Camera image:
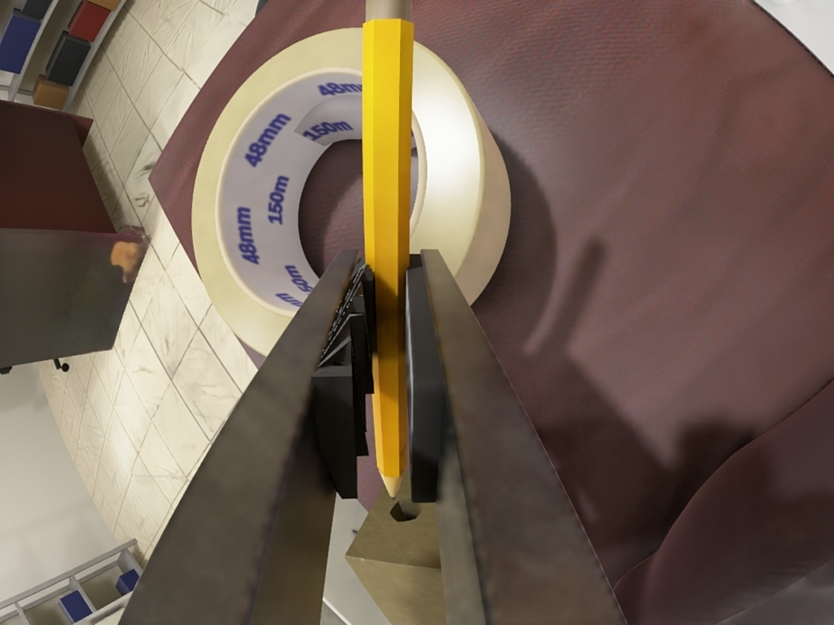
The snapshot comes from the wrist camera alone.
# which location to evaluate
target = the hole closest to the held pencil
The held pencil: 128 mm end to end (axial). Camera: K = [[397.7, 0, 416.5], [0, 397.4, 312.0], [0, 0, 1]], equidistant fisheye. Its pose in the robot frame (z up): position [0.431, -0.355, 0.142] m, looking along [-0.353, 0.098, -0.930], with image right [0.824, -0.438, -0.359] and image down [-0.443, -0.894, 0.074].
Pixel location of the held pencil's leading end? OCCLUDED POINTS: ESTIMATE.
(393, 499)

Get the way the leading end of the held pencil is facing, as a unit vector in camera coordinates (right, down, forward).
[-0.02, 0.86, 0.51]

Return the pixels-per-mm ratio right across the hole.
3.2

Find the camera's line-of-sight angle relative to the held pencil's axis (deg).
32.6

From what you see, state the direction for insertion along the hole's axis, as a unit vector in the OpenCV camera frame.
[0.26, 0.92, 0.30]

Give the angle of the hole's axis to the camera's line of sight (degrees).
46.2

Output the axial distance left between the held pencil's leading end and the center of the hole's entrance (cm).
0.56

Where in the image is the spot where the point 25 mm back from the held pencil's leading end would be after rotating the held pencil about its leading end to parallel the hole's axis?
(366, 436)

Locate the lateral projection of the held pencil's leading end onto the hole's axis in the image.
(401, 497)

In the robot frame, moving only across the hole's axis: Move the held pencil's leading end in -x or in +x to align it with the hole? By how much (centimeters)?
0.23 cm +x

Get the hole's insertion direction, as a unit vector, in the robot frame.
[-0.30, -0.91, -0.30]

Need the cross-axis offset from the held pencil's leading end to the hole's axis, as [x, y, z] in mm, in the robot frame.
[2.3, -0.4, -1.0]

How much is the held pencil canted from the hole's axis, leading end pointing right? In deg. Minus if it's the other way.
-11.4

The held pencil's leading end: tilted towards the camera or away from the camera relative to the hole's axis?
Away

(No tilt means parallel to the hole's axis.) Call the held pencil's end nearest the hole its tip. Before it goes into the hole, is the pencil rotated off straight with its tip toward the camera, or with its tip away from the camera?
It's rotated with its tip away from the camera.
